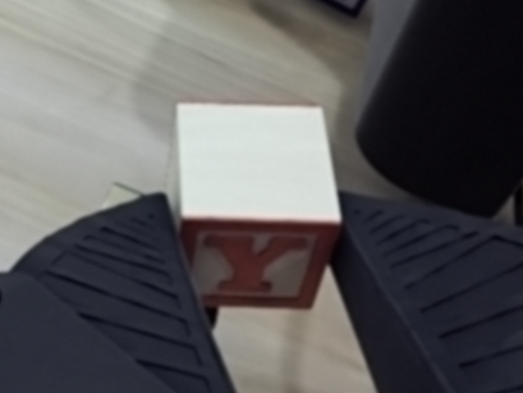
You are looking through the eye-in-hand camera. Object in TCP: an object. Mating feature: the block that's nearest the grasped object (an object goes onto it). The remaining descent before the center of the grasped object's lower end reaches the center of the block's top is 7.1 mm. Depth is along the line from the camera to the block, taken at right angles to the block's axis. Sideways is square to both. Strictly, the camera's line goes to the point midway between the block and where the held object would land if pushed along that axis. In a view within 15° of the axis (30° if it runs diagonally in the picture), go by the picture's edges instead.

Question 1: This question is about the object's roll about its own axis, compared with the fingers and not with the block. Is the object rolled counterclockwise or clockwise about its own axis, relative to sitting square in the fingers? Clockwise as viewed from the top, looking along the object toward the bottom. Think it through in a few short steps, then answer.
Across its bottom, its midline runs from (166, 245) to (303, 249)
Square in the fingers, that would run from (166, 250) to (302, 245)
So it's rolled about 5° clockwise
Answer: clockwise
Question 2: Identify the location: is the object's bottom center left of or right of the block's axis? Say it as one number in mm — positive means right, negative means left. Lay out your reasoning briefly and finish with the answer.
Bottom at (235, 247), block at (162, 249)
Gap along the axis ≈ 7.1 mm
Pushed straight on, it lands at (221, 269)
Its miss has a component of 60.9 px right
Scale that way ≈ 4.68 px/mm
Offset = 60.9 / 4.68 = 13.0 mm
Answer: +13.0
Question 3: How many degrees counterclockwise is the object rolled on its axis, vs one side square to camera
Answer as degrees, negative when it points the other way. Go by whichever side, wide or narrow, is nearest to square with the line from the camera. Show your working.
Across its bottom, its midline runs from (166, 245) to (303, 249)
Square to the camera, that would run from (168, 232) to (303, 263)
So it's rolled about 14° counterclockwise
Answer: +14
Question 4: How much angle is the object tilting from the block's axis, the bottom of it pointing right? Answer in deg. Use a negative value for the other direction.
+12
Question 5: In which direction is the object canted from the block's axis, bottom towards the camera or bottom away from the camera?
away
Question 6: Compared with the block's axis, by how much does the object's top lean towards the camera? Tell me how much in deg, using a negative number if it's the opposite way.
+14
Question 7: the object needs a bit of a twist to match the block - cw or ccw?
cw
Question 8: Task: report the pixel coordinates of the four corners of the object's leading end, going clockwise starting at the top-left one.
(164, 190), (296, 194), (312, 310), (168, 305)
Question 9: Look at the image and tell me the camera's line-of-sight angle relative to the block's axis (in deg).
48
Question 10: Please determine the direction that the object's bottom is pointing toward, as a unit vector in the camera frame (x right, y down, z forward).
[0.00, 0.65, 0.76]
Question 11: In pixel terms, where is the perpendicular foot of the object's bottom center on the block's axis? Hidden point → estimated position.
(174, 227)
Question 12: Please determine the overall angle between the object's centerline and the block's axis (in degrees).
18
